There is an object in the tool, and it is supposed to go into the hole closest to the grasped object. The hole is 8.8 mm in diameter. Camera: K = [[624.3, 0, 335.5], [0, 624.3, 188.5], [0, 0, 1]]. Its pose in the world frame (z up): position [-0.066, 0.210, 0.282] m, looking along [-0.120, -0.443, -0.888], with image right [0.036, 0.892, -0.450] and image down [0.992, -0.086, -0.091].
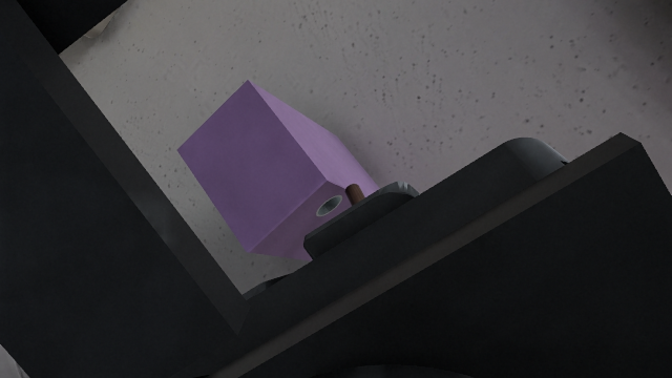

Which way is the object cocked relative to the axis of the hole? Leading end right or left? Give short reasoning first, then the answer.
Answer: Leading end at (351, 187)
10 mm back along its center line: (364, 212)
If it were straight, that would be at (370, 211)
The difference has a component of 5.9 px left
At about 3.3 px/mm, that's 5.9 / 3.3 = 1.8 mm
Its rear end leans asin(1.8 / 10) = 10° that way, so its leading end points right
Answer: Right
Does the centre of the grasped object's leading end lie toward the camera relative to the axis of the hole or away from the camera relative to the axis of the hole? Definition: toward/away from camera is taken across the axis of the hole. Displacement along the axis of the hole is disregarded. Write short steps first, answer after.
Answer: Leading end at (351, 187), hole at (329, 205)
Gap along the axis ≈ 2.1 mm
Pushed straight in, it lands at (347, 182)
Its miss has a component of 7.7 px toward the camera
Scale that way ≈ 1.13 px/mm
Offset = 7.7 / 1.13 = 6.8 mm
Answer: Toward
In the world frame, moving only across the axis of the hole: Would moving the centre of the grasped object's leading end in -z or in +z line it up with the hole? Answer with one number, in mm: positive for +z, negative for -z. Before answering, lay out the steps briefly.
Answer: Move right ≈ -9.0 mm, along [-0.59, 0.75, -0.30]
Move away from the camera ≈ 6.8 mm, along [0.18, -0.24, -0.95]
z: -9.0 × -0.3 + 6.8 × -0.95 = -3.8 mm
Answer: -3.8
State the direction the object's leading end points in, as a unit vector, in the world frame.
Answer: [-0.85, -0.50, -0.19]
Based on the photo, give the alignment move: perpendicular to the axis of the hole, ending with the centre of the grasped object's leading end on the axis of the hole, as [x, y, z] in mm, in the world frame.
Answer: [6.5, -8.4, -3.7]
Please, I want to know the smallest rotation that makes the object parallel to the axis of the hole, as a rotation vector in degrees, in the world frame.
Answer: [-7, 9, 7]
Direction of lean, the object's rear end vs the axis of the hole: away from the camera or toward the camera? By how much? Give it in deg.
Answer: Toward, 9 degrees
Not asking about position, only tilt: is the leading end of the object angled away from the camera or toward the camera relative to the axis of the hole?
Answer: Away
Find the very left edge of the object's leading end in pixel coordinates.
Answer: (344, 190)
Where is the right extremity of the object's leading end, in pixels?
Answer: (357, 183)
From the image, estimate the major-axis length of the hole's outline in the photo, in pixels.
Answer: 27 px
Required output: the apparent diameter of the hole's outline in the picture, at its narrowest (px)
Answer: 10 px
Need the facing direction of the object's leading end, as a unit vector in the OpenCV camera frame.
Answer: [-0.39, -0.78, 0.49]
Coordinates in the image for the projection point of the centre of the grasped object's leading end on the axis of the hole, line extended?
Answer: (333, 210)
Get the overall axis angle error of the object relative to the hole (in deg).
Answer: 13 degrees
